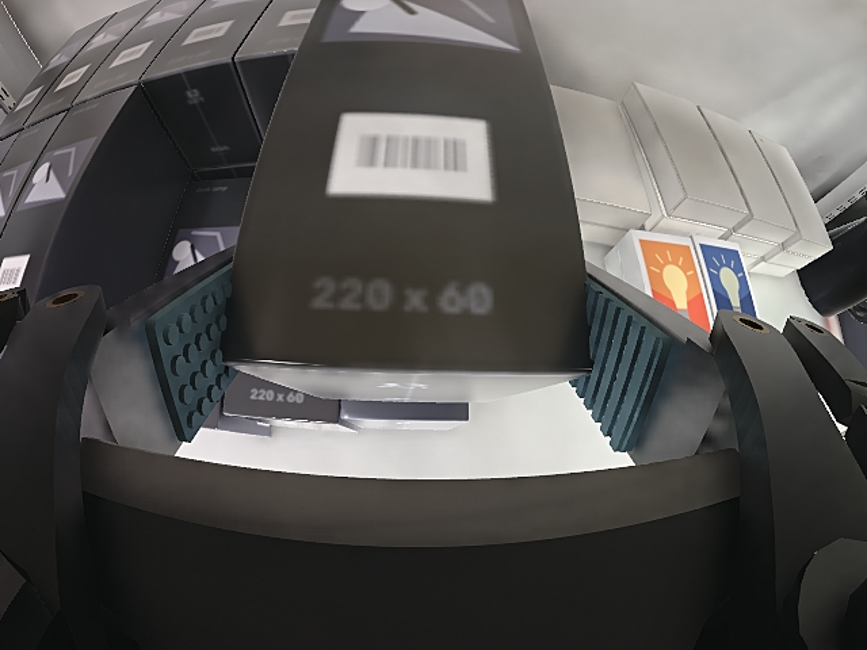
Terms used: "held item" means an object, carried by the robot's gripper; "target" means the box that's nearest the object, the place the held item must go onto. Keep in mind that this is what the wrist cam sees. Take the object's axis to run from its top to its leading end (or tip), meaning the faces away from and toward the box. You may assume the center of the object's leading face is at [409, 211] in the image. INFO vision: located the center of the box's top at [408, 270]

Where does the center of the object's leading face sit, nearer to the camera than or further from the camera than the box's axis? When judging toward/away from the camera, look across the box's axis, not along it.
further
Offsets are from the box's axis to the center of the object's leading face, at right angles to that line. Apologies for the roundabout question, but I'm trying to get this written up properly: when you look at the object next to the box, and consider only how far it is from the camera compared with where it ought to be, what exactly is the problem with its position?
It's too far from the camera
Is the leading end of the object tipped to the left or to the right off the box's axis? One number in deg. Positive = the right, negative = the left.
-1.0
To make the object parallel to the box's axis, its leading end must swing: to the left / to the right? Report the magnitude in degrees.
right, 1.0°
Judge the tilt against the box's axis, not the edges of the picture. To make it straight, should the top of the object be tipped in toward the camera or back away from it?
It should be tipped 4.0 degrees back away from the camera.
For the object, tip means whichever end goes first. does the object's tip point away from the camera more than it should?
yes
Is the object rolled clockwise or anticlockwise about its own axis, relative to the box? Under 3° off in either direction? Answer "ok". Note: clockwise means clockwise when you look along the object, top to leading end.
ok
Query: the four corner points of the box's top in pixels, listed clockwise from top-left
[364, 159], [462, 163], [469, 422], [339, 418]
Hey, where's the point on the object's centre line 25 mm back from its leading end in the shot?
[411, 183]
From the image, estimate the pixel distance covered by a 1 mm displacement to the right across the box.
1.6
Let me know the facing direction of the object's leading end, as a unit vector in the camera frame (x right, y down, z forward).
[-0.09, 0.25, 0.96]
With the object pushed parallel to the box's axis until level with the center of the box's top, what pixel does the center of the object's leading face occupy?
[407, 263]
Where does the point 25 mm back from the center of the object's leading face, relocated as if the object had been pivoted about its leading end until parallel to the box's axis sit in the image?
[410, 180]
